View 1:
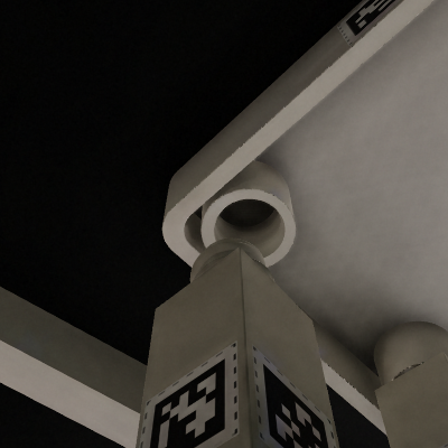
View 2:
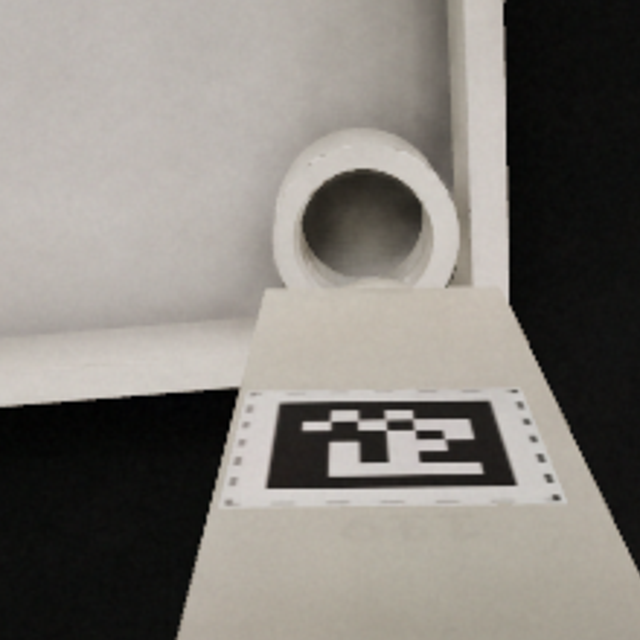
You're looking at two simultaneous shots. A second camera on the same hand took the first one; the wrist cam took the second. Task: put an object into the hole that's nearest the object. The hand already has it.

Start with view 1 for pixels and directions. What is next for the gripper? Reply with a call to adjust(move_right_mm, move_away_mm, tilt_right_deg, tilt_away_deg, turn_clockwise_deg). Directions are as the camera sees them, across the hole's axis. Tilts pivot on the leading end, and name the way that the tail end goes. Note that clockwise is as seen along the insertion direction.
adjust(6.1, 6.4, -1, 2, 0)

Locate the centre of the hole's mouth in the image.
(249, 230)

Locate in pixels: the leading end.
(231, 265)

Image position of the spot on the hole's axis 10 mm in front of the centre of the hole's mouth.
(250, 245)

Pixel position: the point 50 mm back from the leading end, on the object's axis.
(235, 374)

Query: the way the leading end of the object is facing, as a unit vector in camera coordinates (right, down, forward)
[0.09, -0.40, 0.91]

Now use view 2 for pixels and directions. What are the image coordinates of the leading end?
(377, 341)

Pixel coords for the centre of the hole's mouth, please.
(363, 240)

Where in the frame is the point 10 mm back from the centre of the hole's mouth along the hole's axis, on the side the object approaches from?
(365, 252)

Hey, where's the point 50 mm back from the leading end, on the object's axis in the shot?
(389, 472)

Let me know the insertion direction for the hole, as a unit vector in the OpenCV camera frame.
[-0.03, -0.40, 0.92]

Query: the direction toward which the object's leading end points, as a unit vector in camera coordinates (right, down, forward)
[0.00, -0.41, 0.91]

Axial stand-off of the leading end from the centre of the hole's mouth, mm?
33 mm

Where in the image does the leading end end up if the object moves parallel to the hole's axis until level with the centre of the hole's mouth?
(368, 290)

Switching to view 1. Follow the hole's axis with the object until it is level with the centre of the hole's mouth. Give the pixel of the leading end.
(230, 214)

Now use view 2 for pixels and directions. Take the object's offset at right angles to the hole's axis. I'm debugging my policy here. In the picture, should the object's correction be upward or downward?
Upward

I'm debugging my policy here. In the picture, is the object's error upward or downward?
Downward
